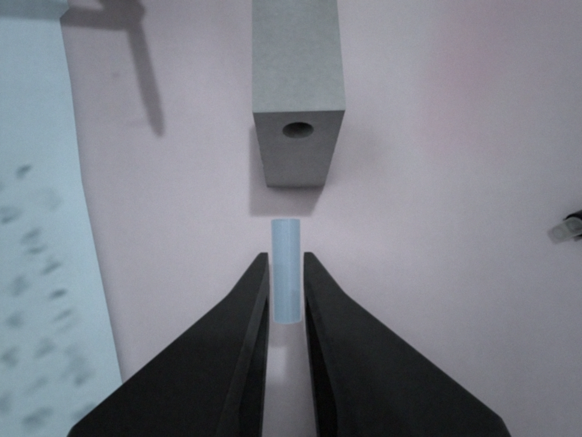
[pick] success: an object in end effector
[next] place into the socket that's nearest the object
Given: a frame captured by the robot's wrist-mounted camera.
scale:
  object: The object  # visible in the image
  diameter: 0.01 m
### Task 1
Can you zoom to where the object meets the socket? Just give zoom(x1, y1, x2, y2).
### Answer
zoom(170, 90, 450, 370)
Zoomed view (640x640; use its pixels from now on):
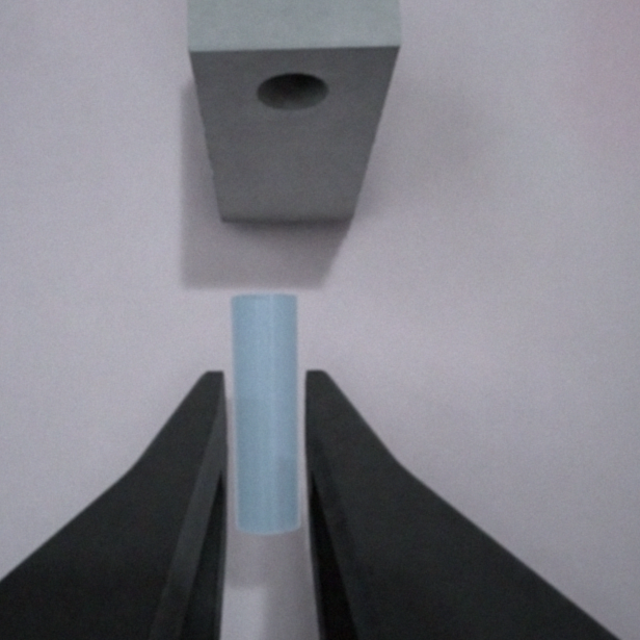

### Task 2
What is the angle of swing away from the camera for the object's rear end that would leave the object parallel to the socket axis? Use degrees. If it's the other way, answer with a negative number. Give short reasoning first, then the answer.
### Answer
If it were straight, the object would be seen about 75° from end-on
It's seen about 85° from end-on
Its rear end leans 85 - 75 = 10° away from the camera, so its leading end points towards the camera
Final answer: -10

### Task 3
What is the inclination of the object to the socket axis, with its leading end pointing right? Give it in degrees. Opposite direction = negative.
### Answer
1

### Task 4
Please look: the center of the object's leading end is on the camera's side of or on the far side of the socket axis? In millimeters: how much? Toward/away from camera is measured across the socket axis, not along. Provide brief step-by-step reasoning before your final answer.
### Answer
Leading end at (263, 293), socket at (292, 92)
Gap along the axis ≈ 27.6 mm
Pushed straight in, it lands at (258, 122)
Its miss has a component of 29.1 px away from the camera
Scale that way ≈ 3.29 px/mm
Offset = 29.1 / 3.29 = 8.8 mm
Final answer: far side, 8.8 mm

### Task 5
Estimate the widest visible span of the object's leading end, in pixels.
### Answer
68 px

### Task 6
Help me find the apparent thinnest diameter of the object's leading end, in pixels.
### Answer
6 px

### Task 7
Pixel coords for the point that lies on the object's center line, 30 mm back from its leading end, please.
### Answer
(267, 501)

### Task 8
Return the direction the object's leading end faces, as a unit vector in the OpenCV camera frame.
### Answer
[-0.02, -1.00, 0.09]

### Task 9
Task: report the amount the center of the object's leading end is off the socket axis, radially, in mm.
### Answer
10.3 mm
